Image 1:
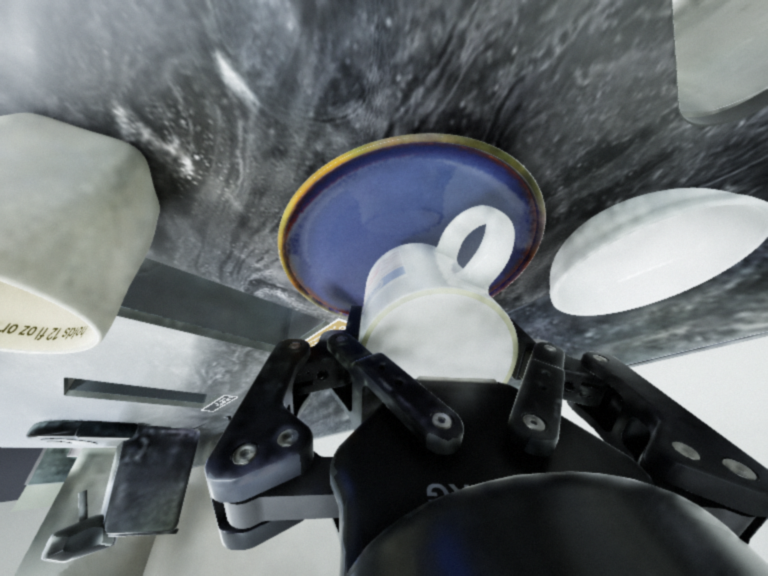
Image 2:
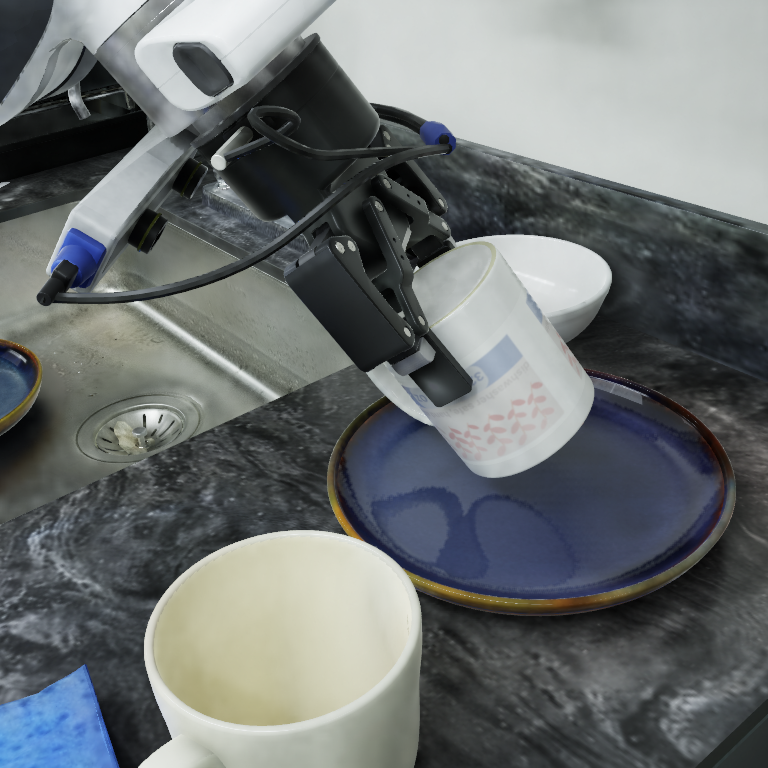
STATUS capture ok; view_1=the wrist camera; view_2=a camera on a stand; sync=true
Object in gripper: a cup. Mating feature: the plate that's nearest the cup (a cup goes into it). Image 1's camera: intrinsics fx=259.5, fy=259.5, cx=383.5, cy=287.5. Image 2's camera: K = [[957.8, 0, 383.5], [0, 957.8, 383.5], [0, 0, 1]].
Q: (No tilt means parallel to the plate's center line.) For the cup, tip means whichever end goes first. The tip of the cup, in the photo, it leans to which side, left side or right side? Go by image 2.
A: right
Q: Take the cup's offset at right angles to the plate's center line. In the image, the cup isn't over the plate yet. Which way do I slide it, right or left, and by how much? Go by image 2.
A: Left, 1.5 mm
